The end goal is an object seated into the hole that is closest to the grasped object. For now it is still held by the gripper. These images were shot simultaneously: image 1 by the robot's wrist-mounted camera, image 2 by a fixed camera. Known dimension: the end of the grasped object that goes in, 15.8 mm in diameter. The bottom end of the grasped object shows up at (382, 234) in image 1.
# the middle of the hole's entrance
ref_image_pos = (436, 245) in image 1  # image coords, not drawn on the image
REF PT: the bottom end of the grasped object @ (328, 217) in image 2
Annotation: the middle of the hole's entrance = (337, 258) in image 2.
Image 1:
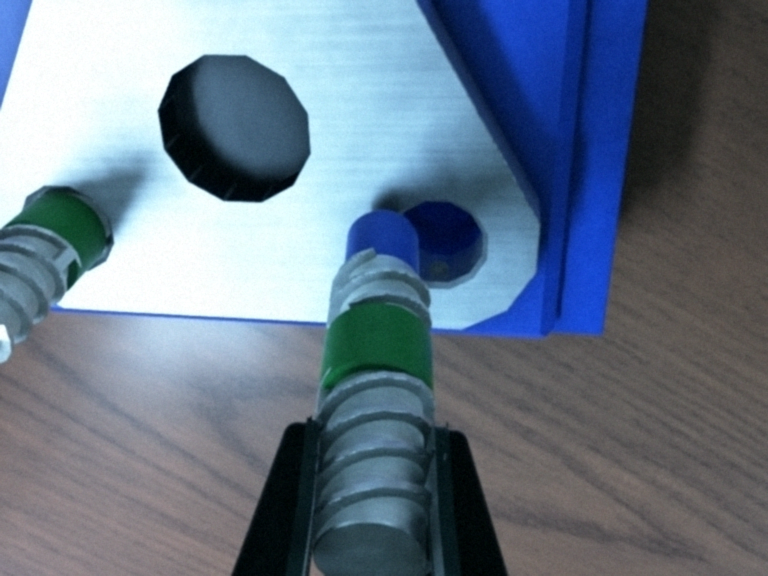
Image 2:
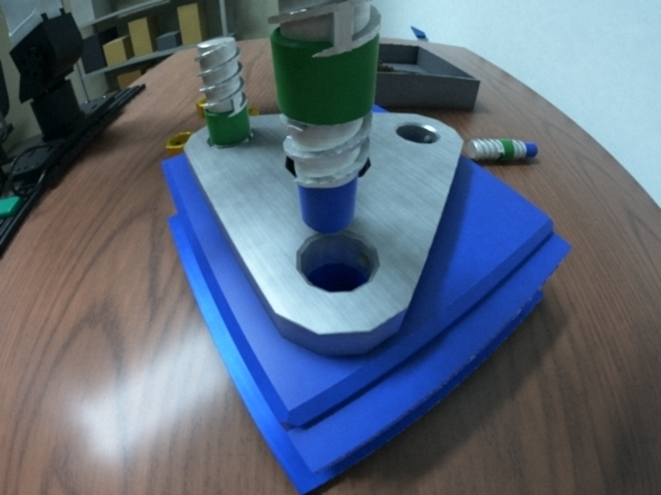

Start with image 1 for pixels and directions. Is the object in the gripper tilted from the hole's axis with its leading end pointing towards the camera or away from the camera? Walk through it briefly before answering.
If it were straight, the object would be seen about 28° from end-on
It's seen about 32° from end-on
Its rear end leans 32 - 28 = 4° away from the camera, so its leading end points towards the camera
Final answer: towards
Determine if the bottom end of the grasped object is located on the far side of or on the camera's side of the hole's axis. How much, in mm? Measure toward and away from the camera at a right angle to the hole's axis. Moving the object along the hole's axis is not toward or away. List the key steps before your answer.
Image 1: leading end at (382, 234), hole at (436, 245)
Image 2: leading end at (328, 217), hole at (337, 258)
Let g be the gap along the axis, d the offset away from image 1's camera, and s the offset to the right in image 1
s ≈ -12.5 mm
In image 1 it looks -0.5 mm out along the axis: 0.47 g + 0.88 d + 0.06 s = -0.5
In image 2 it looks 12.1 mm out along the axis: 0.64 g - 0.31 d - 0.7 s = 12.1
Solving: g = 4.3 mm, d = -2.0 mm
Final answer: camera's side, 2.0 mm
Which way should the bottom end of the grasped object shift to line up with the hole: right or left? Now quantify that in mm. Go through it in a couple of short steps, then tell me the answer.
Leading end at (382, 234), hole at (436, 245)
Gap along the axis ≈ 4.3 mm
Pushed straight in, it lands at (385, 225)
Its miss has a component of 54.5 px left
Scale that way ≈ 4.37 px/mm
Offset = 54.5 / 4.37 = 12.5 mm
Final answer: right, 12.5 mm
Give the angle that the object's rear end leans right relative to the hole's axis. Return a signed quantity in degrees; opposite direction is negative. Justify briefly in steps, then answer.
Leading end at (382, 234)
50 mm back along its center line: (376, 385)
If it were straight, that would be at (343, 364)
The difference has a component of 36.2 px right
At about 5.75 px/mm, that's 36.2 / 5.75 = 6.3 mm
Its rear end leans asin(6.3 / 50) = 7° that way, so its leading end points left
Final answer: 7
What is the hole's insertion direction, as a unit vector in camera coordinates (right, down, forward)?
[0.13, -0.51, 0.85]
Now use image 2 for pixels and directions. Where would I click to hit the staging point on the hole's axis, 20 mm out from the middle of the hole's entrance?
(339, 203)
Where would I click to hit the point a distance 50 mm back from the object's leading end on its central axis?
(325, 52)
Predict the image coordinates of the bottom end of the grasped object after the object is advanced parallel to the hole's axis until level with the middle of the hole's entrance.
(328, 227)
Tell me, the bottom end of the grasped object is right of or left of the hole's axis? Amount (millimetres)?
left, 3.0 mm
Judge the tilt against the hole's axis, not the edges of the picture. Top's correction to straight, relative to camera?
8° away from the camera.
